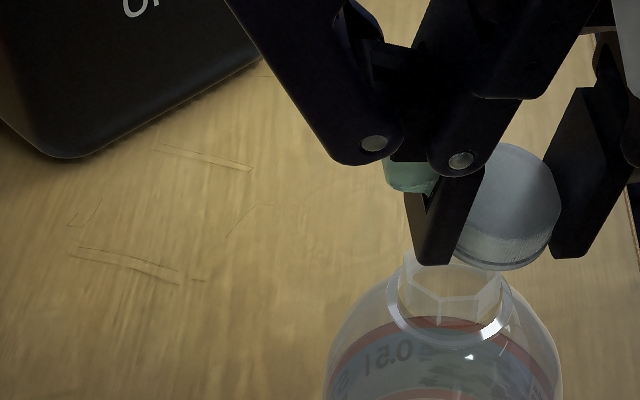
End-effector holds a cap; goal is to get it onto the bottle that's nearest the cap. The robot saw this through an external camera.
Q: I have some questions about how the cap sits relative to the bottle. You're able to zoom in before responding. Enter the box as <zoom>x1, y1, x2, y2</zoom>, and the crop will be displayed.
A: <zoom>290, 60, 590, 360</zoom>
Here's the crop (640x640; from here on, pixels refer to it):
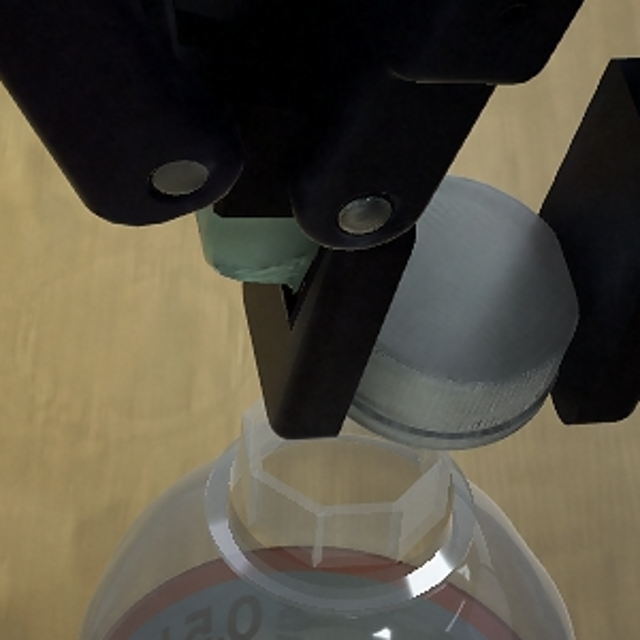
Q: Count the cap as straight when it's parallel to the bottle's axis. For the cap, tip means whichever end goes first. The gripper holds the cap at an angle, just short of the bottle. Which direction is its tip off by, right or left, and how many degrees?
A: Left, 10 degrees
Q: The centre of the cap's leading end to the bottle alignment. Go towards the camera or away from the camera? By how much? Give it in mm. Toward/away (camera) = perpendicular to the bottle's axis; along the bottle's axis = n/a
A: Towards, 8 mm
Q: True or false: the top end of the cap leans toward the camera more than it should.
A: True
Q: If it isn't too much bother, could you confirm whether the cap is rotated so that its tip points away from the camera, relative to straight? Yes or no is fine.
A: Yes
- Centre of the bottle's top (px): (345, 438)
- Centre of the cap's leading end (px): (425, 337)
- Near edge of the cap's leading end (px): (410, 448)
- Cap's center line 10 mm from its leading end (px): (448, 285)
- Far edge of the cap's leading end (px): (439, 235)
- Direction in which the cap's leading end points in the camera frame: [-0.11, 0.56, 0.82]
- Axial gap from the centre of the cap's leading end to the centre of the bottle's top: 9 mm
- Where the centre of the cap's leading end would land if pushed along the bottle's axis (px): (418, 397)
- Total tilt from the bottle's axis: 15 degrees
